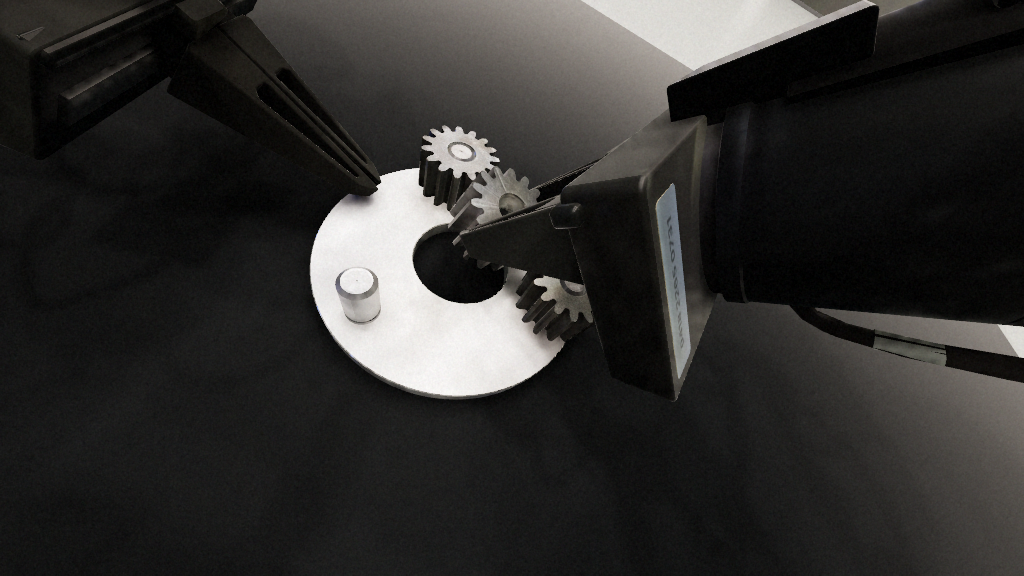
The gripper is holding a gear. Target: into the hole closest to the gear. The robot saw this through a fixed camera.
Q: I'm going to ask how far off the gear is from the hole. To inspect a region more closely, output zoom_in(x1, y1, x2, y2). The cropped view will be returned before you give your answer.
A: zoom_in(330, 100, 580, 350)
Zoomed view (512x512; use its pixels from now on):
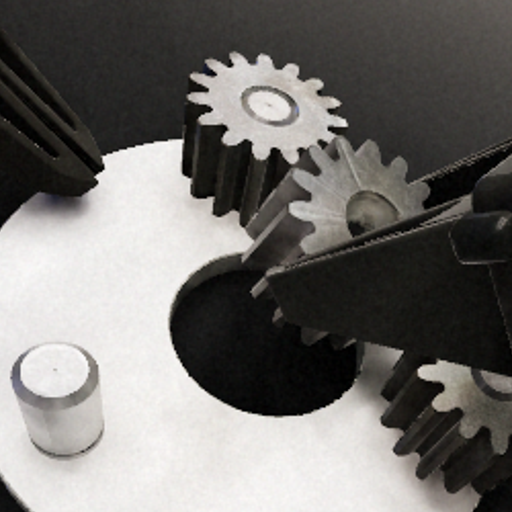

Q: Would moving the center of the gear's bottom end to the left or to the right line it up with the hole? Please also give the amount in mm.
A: left, 6.6 mm

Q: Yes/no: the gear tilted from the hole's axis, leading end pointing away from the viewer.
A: yes

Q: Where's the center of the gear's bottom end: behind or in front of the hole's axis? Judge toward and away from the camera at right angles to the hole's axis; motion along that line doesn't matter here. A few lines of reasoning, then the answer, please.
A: Leading end at [320, 269], hole at [271, 328]
Gap along the axis ≈ 12.7 mm
Pushed straight in, it lands at [309, 299]
Its miss has a component of 40.2 px away from the viewer
Scale that way ≈ 3.02 px/mm
Offset = 40.2 / 3.02 = 13.3 mm
=> behind

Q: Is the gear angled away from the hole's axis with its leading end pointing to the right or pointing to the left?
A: left

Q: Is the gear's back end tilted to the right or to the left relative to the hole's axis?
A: right

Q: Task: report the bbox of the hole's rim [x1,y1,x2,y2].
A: [169, 252, 364, 416]

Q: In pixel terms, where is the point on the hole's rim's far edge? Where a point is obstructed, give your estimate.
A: [297, 259]

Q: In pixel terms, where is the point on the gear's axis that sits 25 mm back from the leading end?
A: [372, 225]

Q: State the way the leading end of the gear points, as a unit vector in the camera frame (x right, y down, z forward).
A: [-0.53, 0.24, 0.81]

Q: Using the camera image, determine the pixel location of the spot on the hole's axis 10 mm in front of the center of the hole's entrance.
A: [279, 305]
